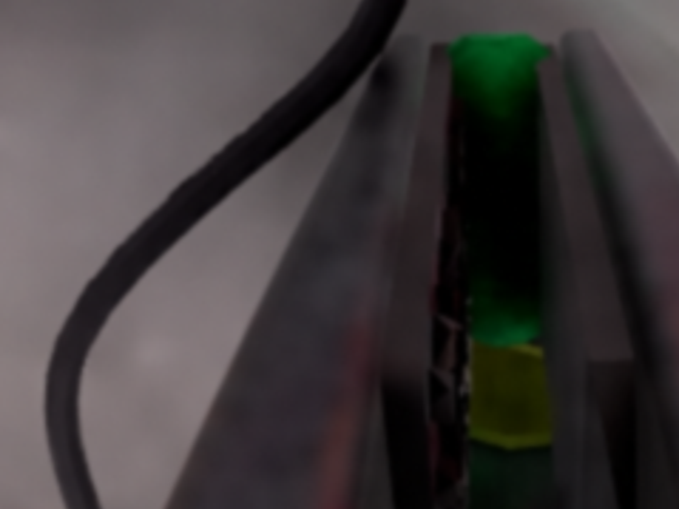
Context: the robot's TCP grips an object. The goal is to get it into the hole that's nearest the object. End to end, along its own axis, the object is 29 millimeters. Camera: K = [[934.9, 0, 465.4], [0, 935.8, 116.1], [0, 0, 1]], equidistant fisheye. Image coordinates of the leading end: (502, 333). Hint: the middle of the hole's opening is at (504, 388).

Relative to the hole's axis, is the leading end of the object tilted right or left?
right

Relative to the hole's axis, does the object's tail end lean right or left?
left

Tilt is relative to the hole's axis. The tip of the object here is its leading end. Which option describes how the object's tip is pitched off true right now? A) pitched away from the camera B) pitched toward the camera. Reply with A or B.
B

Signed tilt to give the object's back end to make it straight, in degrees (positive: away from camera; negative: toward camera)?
-5.7°

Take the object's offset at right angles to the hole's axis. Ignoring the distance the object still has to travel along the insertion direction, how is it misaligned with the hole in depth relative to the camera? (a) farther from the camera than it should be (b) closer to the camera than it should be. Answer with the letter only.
b

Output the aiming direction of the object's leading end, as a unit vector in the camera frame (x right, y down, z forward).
[0.03, 0.98, 0.17]

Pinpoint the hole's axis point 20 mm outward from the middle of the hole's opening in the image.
(535, 210)

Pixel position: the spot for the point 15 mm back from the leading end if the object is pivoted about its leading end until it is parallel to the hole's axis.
(525, 190)

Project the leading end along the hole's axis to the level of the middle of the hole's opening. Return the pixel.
(491, 399)
